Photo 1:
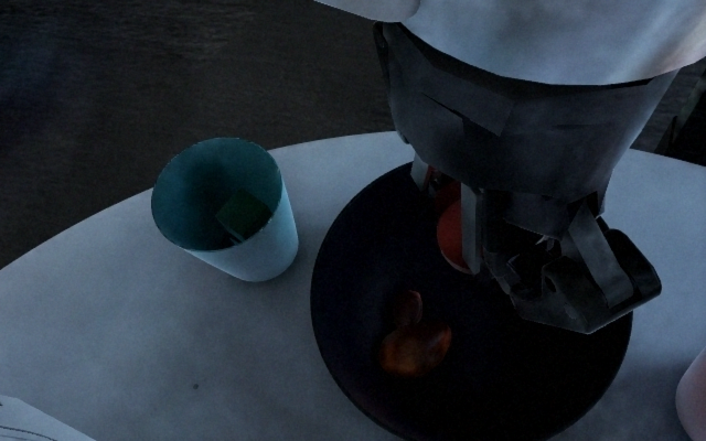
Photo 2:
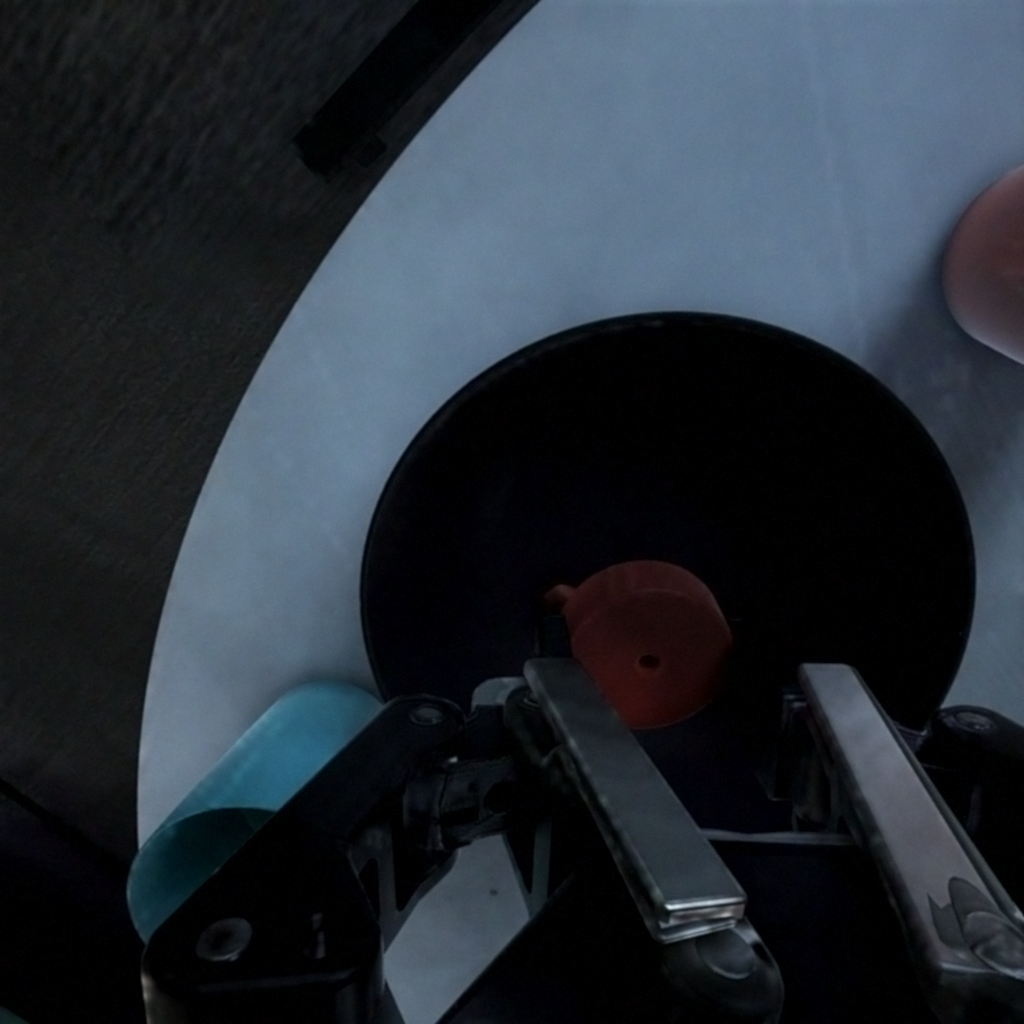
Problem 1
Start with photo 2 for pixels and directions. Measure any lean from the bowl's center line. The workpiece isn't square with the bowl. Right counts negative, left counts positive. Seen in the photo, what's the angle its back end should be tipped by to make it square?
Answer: 2°

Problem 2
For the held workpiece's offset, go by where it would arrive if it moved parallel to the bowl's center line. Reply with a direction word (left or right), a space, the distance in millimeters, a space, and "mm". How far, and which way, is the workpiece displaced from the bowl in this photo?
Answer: left 4.8 mm

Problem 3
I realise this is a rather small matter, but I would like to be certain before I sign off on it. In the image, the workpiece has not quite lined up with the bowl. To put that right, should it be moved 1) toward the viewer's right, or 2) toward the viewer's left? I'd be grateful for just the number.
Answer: 1

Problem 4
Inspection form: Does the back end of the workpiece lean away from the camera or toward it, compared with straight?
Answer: The back end leans 8° away from the camera.

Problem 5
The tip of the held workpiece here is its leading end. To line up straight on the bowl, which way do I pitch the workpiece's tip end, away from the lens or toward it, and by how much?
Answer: Away from the lens, 8°

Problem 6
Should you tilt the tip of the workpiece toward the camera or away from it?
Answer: away

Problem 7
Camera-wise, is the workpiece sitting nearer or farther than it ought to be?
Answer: nearer

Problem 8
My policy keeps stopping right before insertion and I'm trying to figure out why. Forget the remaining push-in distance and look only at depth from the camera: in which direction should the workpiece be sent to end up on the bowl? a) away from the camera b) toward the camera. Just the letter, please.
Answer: a

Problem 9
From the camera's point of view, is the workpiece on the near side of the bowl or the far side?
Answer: The near side.
